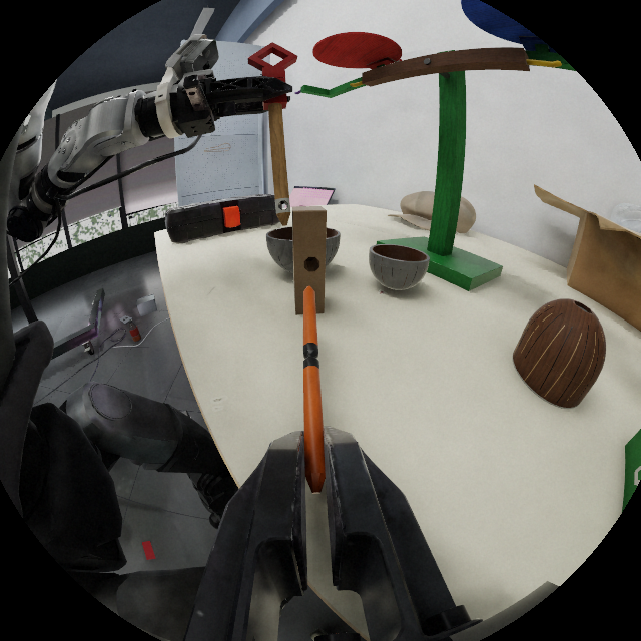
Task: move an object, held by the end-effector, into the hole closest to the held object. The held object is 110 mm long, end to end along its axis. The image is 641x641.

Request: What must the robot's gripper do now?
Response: Tilt the object's tail end 6° right and 7° to the near side, pivoting on its leading end. Move the object 5.3 mm right and 4.1 mm to the near side. Then slide it straight in.
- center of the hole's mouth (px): [311, 264]
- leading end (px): [309, 287]
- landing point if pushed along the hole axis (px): [305, 271]
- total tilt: 9°
